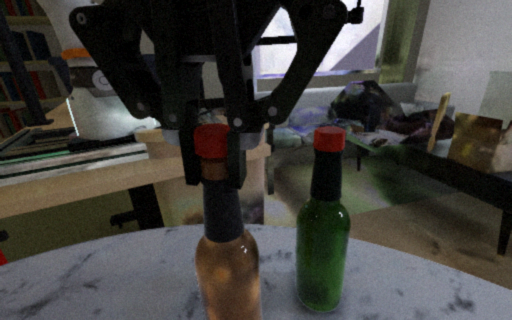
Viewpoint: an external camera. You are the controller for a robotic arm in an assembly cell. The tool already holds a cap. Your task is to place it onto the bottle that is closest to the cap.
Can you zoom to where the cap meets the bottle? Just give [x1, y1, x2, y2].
[180, 100, 280, 200]
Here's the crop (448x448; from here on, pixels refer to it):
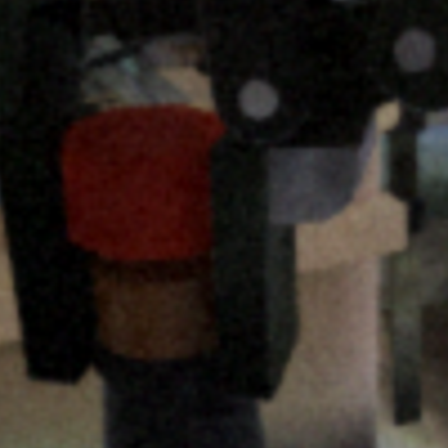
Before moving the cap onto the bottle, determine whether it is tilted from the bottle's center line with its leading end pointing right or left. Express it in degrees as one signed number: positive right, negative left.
-1.2
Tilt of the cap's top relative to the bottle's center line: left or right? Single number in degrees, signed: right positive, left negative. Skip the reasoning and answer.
+1.2
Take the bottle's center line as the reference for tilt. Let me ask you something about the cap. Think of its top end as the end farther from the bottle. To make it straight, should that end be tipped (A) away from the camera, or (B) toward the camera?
A
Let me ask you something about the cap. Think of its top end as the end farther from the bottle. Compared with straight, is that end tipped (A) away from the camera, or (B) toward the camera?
B
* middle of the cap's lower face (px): (156, 223)
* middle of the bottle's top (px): (163, 256)
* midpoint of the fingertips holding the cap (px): (168, 359)
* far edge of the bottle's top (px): (161, 232)
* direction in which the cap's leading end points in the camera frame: [0.00, 0.88, 0.47]
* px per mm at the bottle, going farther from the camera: 2.5
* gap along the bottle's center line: 4.4 mm
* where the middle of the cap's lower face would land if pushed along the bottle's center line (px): (160, 252)
